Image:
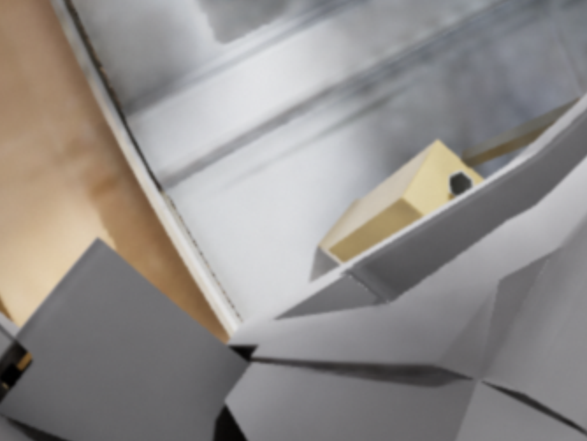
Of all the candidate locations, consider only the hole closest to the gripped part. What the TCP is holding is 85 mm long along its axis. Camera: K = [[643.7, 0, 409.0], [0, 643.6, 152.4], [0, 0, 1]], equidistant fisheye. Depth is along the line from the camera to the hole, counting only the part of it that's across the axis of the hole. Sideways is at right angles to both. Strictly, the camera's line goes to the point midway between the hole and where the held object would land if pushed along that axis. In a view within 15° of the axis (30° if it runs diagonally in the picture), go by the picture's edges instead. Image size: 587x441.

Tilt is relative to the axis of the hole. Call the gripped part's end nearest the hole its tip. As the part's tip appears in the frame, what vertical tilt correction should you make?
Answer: Tip tilted down
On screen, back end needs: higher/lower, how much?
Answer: Higher, 6°
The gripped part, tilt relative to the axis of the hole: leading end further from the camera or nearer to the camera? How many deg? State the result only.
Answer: further, 14 degrees
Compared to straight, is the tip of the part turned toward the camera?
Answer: No
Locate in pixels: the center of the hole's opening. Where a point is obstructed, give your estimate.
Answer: [461, 185]
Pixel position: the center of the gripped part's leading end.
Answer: [469, 158]
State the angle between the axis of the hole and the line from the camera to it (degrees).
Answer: 42 degrees
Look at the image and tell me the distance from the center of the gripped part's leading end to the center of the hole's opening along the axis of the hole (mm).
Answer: 7.6 mm
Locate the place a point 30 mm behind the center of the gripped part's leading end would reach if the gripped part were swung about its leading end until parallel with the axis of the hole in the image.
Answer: [546, 104]
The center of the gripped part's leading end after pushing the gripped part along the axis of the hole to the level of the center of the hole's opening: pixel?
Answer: [453, 169]
